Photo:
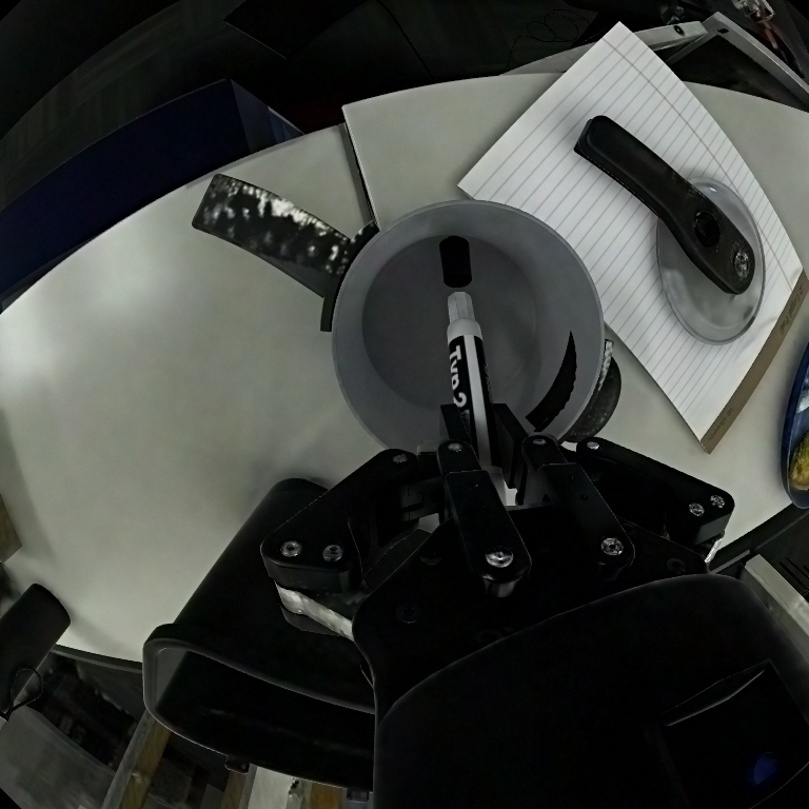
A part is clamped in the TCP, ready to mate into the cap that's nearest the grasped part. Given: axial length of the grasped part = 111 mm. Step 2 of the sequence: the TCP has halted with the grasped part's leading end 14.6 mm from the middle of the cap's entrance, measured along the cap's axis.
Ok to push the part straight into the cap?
Not yet. Tilt the part's rear end 2 deg left and 13 deg to the far side, pivoting on its leading end. Shift the part 4 mm to the far side. Then guide it straight in.
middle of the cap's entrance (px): (457,280)
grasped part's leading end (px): (459,299)
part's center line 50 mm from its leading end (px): (470,380)
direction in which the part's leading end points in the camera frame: [-0.03, -0.88, 0.46]
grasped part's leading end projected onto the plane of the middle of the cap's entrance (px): (456,277)
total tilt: 13 deg
